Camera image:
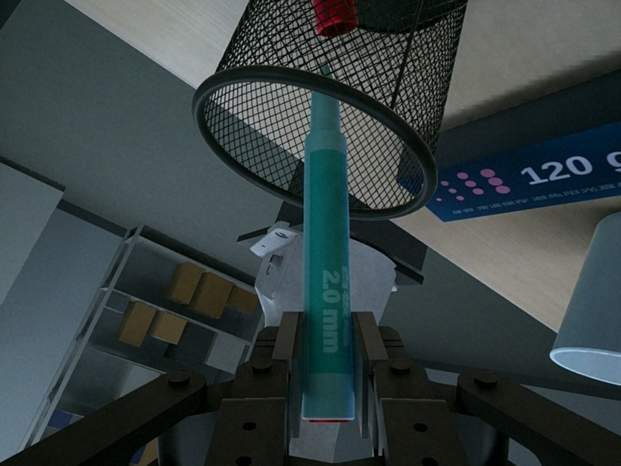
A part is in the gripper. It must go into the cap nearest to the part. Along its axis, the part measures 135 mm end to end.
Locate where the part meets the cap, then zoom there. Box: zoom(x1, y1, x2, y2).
zoom(210, 0, 370, 160)
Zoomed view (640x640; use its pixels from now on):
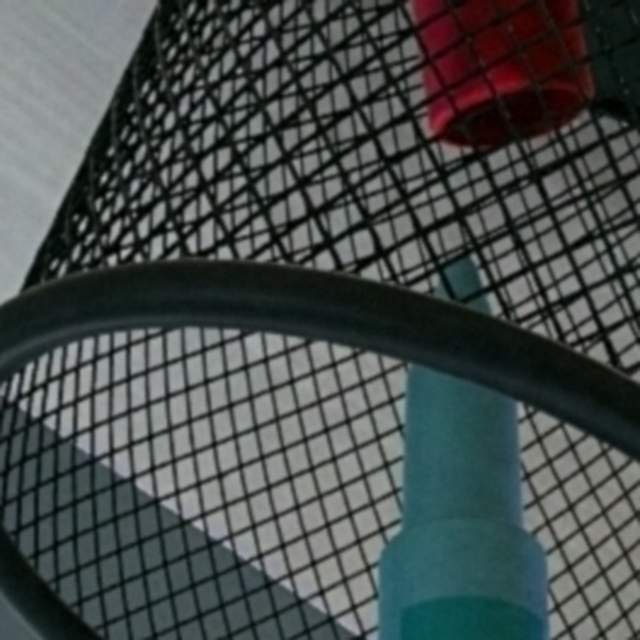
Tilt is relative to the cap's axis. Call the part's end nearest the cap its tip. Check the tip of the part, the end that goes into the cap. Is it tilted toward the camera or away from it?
Away from it
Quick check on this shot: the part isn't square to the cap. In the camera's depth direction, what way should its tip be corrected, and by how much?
Toward the camera, 25°
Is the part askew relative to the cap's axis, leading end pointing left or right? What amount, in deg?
right, 7 degrees
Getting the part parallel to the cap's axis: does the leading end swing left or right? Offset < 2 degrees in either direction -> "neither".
left
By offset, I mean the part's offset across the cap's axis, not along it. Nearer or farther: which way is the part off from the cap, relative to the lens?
Farther
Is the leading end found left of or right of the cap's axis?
left
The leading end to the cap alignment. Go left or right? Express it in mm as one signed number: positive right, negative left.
+8
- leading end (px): (459, 262)
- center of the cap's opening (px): (512, 118)
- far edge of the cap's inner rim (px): (515, 142)
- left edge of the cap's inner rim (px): (443, 133)
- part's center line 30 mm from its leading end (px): (462, 514)
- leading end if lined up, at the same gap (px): (532, 235)
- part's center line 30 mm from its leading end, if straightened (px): (510, 555)
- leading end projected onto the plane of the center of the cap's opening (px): (439, 148)
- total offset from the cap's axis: 9 mm
